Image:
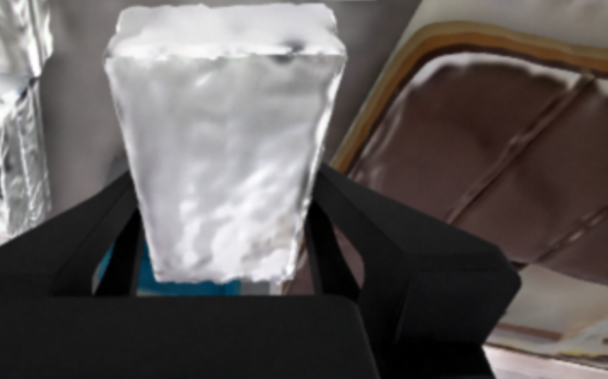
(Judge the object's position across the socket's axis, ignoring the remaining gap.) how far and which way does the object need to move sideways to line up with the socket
20 mm left
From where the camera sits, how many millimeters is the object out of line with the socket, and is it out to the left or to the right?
20 mm, to the right
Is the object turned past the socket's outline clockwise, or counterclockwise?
counterclockwise
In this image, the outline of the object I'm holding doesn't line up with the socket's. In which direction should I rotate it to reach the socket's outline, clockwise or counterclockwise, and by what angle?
Clockwise, 5.7°.
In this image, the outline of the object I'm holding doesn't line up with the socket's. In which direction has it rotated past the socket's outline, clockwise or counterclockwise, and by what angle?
Counterclockwise, 5.7°.
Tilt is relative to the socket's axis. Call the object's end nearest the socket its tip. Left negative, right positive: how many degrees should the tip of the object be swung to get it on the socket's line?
-10.8°
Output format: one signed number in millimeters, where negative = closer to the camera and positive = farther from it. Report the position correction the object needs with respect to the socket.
6
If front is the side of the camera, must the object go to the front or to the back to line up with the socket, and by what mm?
To the back, 6 mm.
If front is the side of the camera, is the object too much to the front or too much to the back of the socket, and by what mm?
Too much to the front, 6 mm.
